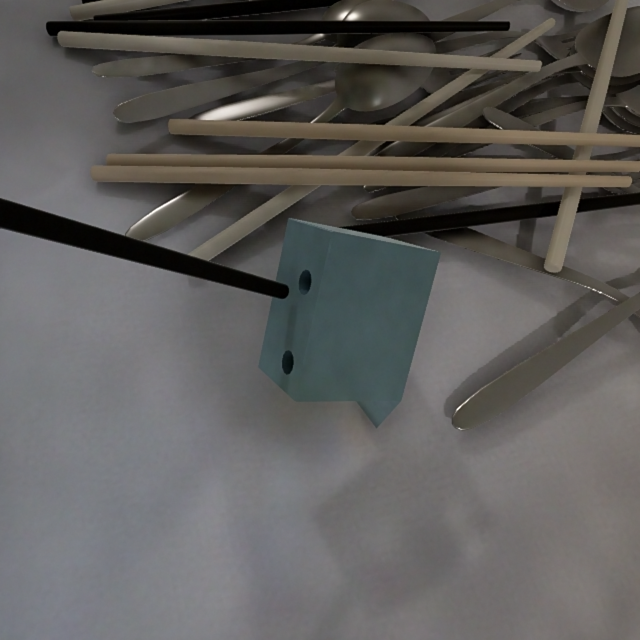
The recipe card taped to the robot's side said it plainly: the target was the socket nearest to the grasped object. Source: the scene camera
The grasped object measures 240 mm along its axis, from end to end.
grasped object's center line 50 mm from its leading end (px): (116, 245)
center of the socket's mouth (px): (304, 282)
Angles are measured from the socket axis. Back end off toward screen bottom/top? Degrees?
Toward screen top, 7°
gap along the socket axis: 3 mm
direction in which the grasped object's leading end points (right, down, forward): [0.73, 0.18, 0.66]
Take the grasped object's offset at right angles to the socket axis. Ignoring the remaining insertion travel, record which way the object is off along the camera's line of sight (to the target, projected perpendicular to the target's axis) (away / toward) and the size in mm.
Away, 5 mm
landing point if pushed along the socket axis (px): (295, 293)
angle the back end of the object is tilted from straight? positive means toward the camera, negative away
+9°
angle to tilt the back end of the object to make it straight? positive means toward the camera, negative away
-9°
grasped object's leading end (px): (285, 292)
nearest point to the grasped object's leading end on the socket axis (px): (295, 281)
